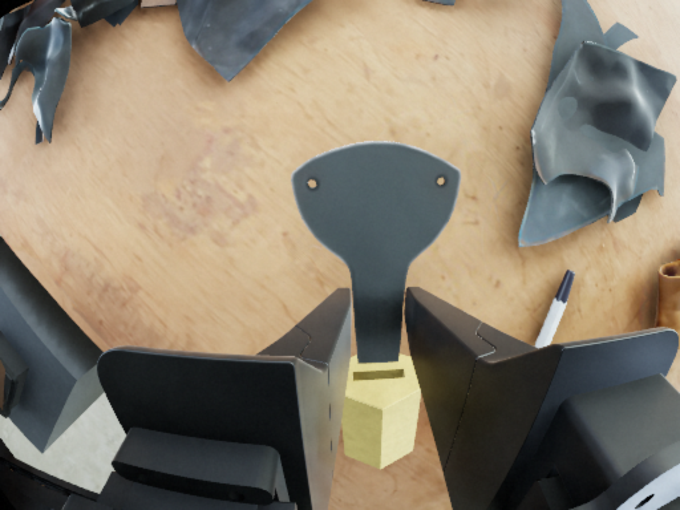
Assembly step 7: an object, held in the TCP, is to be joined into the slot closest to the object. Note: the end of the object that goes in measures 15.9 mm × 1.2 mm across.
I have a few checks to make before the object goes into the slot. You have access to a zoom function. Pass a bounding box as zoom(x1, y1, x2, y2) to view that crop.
zoom(240, 180, 510, 450)
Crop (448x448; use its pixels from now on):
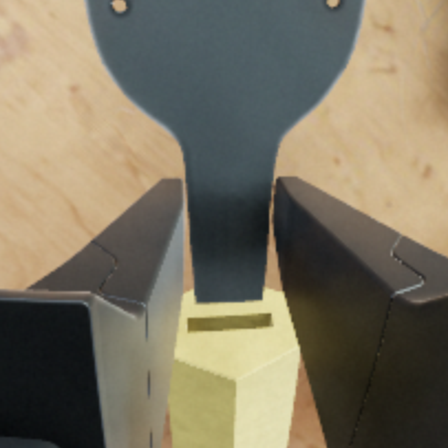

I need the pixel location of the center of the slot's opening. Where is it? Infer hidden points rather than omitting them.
[230, 322]

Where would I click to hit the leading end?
[228, 301]

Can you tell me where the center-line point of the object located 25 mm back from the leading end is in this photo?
[229, 196]

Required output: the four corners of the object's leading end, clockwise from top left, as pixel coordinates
[194, 300], [262, 297], [262, 301], [194, 304]

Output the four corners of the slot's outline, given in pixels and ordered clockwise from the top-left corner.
[186, 317], [271, 312], [273, 327], [187, 332]

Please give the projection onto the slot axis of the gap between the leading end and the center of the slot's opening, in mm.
11 mm

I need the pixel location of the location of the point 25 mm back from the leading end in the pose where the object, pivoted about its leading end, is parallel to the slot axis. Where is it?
[228, 202]

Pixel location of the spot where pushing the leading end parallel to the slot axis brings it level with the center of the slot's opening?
[228, 337]

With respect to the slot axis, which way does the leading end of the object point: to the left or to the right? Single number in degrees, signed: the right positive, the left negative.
0

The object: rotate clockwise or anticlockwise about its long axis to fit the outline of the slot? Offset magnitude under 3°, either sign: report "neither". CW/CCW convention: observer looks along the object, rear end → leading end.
neither

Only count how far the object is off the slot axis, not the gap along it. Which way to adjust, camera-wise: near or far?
Far.
